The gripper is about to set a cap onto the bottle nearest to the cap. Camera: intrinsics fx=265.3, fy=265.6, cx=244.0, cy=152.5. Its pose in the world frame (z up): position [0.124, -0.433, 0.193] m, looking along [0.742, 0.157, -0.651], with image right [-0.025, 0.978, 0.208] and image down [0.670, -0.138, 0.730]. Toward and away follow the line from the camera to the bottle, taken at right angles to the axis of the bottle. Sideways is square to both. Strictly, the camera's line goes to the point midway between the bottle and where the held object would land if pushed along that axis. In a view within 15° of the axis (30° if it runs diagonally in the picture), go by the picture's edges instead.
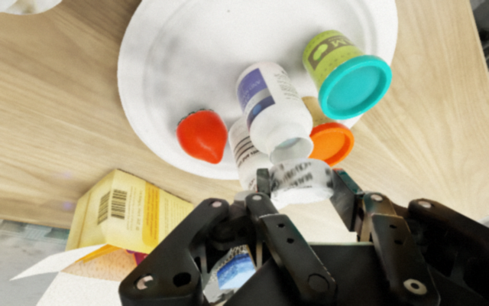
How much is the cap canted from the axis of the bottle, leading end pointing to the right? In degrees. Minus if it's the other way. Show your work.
Leading end at [298, 169]
10 mm back along its center line: [300, 184]
If it were straight, that would be at [304, 181]
The difference has a component of 4.9 px to the left
At about 1.64 px/mm, that's 4.9 / 1.64 = 3.0 mm
Its rear end leans asin(3.0 / 10) = 17° that way, so its leading end points to the right
Final answer: 17

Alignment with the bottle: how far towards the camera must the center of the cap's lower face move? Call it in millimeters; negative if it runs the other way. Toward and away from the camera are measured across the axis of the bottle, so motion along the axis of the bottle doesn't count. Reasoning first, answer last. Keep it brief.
Leading end at [298, 169], bottle at [291, 152]
Gap along the axis ≈ 14.2 mm
Pushed straight on, it lands at [291, 152]
Its miss has a component of 0.2 px further from the camera
Scale that way ≈ 0.91 px/mm
Offset = 0.2 / 0.91 = 0.2 mm
Final answer: 0.2

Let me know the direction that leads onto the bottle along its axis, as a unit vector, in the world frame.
[0.00, 0.00, -1.00]

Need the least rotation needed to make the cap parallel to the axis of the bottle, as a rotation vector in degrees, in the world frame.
[-11, -17, 0]

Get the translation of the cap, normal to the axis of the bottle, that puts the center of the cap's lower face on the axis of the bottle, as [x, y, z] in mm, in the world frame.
[-0.2, 0.0, 0.0]

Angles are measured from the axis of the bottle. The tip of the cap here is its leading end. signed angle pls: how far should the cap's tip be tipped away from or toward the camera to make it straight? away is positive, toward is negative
+11°

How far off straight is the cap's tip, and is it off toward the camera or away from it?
11°, toward the camera

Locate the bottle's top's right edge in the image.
[313, 143]

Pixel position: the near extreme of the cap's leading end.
[291, 158]

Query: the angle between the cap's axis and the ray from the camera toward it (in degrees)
69°

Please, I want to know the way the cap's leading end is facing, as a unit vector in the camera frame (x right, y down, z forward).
[0.00, -0.91, 0.42]
